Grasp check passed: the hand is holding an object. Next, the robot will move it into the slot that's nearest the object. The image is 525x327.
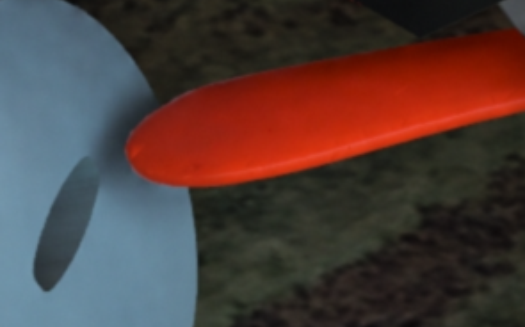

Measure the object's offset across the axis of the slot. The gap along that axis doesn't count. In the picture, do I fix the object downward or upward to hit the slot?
Fix it downward in the picture.

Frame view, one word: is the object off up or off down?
up

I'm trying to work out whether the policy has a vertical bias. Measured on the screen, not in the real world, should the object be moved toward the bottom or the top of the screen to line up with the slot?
Bottom

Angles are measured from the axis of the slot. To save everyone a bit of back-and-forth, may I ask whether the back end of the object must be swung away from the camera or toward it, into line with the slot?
Toward

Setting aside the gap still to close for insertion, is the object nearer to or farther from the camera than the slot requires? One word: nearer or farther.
farther

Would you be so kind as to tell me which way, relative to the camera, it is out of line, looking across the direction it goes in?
Away from the camera

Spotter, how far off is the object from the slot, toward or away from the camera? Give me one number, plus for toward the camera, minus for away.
-6.1 mm
